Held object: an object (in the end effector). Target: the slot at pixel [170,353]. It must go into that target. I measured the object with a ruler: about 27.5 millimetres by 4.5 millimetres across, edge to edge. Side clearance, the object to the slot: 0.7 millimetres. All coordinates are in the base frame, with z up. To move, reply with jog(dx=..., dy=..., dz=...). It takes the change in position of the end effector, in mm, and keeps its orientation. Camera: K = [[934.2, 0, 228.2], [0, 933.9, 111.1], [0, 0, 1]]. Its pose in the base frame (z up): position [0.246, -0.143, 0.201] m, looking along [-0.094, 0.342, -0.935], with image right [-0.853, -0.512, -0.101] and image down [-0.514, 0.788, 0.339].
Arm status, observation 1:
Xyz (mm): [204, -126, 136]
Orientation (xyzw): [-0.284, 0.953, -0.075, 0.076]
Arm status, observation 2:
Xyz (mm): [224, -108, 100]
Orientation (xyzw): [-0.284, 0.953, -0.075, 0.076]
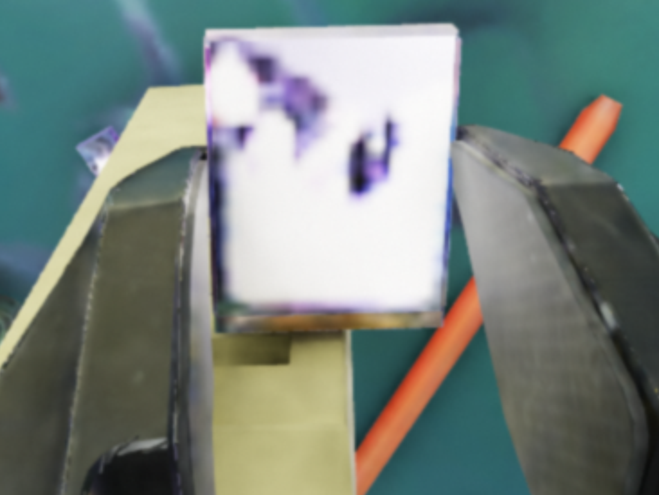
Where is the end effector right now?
[224, -108, 100]
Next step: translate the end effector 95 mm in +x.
jog(dx=95, dy=0, dz=0)
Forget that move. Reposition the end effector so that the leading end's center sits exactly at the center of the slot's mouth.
jog(dx=14, dy=13, dz=3)
